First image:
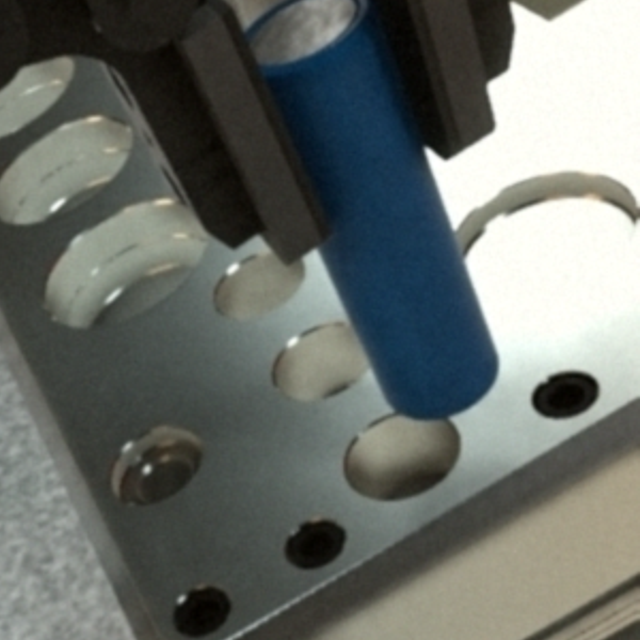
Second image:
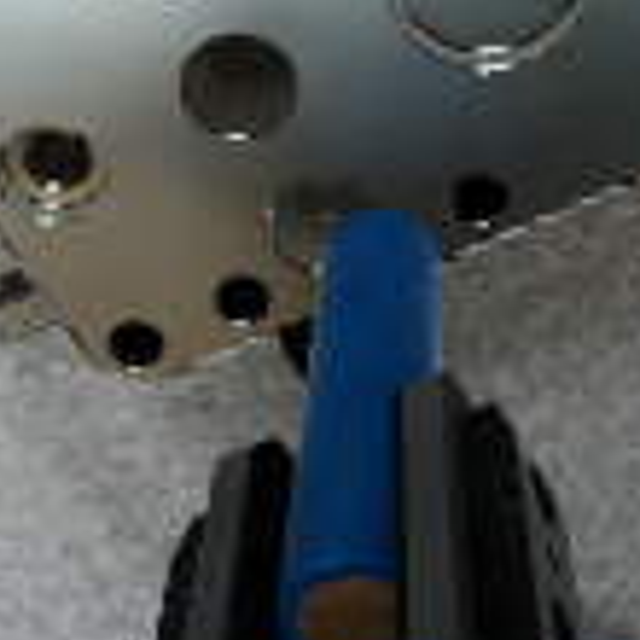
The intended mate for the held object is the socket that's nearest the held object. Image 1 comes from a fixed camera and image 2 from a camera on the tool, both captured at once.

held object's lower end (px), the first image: (441, 379)
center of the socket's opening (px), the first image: (401, 454)
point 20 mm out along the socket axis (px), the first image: (364, 371)
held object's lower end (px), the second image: (380, 254)
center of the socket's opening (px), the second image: (324, 225)
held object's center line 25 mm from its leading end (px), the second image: (373, 368)
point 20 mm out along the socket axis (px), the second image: (315, 305)
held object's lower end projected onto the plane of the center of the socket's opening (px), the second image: (382, 210)
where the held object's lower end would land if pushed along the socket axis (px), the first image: (460, 427)
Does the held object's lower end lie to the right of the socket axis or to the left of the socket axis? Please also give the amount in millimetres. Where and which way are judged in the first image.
10 mm right
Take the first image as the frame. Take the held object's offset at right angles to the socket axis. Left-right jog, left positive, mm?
10 mm
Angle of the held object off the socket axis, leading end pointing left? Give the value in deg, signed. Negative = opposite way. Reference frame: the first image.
-1
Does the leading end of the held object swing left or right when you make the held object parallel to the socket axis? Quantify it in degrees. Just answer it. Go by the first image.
1 degree left
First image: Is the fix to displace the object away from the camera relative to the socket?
No
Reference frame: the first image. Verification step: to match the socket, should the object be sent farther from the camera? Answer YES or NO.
NO
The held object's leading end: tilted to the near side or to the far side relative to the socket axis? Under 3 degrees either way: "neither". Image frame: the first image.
neither
